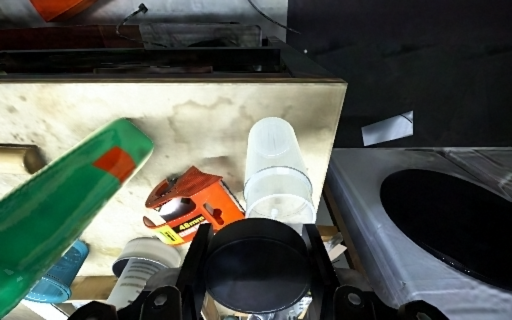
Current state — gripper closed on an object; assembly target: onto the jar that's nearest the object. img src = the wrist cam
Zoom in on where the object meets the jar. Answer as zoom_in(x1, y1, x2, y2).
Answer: zoom_in(120, 90, 350, 320)
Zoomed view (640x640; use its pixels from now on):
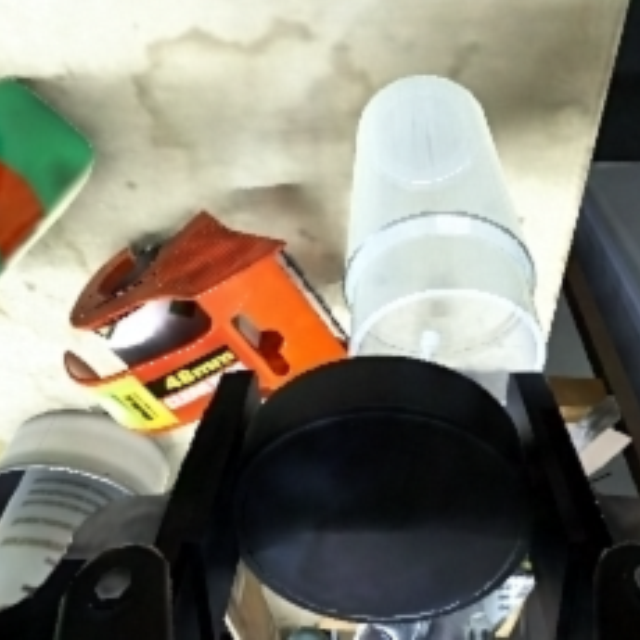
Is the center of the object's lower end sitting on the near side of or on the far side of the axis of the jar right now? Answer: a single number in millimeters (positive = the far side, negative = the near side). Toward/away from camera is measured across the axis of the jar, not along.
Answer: +3.6
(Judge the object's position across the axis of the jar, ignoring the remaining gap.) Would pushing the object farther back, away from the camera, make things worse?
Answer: Yes
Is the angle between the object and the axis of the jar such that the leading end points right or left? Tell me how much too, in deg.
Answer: left, 1°
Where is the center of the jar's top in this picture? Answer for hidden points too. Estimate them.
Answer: (446, 361)
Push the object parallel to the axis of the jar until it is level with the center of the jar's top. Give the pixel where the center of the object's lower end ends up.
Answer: (382, 374)
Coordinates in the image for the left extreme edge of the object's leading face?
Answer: (243, 472)
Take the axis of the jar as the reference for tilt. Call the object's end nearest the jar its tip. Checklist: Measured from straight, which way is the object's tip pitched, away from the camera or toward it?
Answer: The tip is pitched 11° away from the camera.
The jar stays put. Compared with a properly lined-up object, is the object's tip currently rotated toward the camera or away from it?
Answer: The tip is rotated 11° away from the camera.
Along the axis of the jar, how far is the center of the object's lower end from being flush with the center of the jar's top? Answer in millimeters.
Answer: 20.6 mm
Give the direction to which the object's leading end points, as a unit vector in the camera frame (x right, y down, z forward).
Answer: [0.01, -0.38, 0.92]
